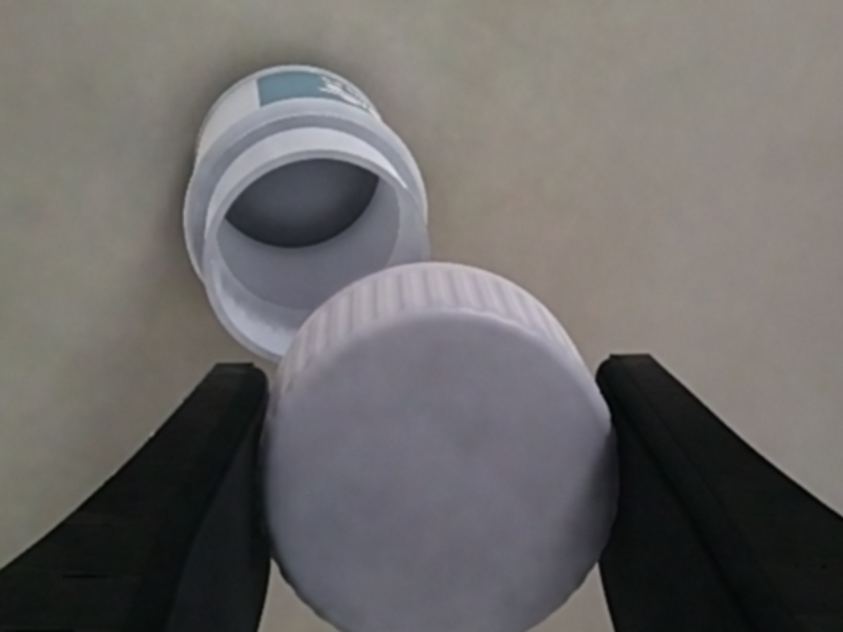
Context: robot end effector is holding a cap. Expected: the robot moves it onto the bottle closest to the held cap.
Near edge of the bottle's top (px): (282, 154)
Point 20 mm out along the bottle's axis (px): (331, 309)
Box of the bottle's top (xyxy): [203, 149, 429, 368]
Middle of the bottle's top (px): (318, 260)
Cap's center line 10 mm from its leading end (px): (435, 453)
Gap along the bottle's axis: 30 mm
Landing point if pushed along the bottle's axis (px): (392, 323)
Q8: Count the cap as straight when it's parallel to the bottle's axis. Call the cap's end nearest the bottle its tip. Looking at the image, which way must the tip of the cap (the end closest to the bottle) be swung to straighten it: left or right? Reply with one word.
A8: left
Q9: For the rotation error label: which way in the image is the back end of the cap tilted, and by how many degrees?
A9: Left, 5°
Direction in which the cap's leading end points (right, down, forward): [-0.07, -0.08, 0.99]
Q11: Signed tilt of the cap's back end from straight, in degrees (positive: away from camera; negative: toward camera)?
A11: -6°
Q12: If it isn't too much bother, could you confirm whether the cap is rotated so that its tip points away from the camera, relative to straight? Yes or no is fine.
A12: Yes
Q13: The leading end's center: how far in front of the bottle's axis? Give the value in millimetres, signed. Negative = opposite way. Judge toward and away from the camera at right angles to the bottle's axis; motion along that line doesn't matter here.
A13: -12
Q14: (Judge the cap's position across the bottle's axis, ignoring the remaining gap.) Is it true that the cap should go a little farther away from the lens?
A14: No
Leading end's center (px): (430, 417)
